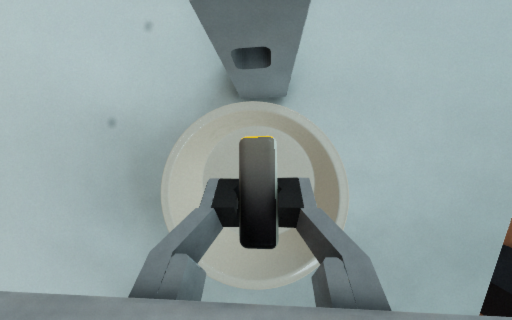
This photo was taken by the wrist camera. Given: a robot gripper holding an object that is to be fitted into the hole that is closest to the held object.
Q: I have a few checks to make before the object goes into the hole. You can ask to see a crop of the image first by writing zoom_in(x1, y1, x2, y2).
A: zoom_in(80, 20, 380, 320)
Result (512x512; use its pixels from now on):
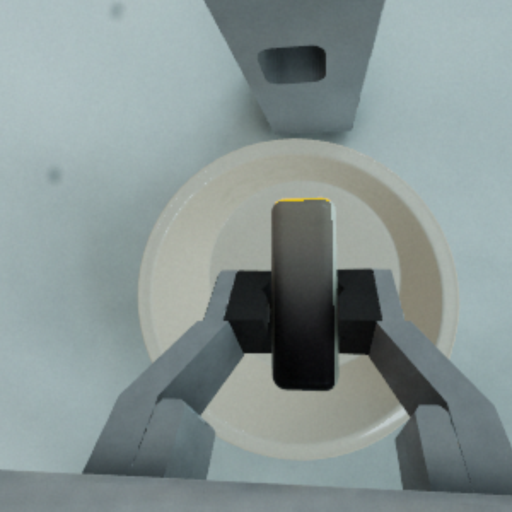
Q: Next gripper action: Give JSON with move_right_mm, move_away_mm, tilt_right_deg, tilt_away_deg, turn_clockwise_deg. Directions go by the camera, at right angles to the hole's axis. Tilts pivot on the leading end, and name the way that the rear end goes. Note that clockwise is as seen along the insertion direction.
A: {"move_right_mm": -2.5, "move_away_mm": 0.9, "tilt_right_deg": 0, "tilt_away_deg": 6, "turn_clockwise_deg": 0}
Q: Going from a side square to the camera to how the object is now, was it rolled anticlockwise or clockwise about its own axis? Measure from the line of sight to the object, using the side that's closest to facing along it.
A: Anticlockwise
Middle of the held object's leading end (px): [304, 201]
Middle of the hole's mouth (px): [293, 67]
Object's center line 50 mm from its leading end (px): [306, 374]
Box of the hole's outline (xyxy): [257, 45, 326, 84]
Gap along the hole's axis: 40 mm
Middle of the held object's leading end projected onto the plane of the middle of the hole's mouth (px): [301, 65]
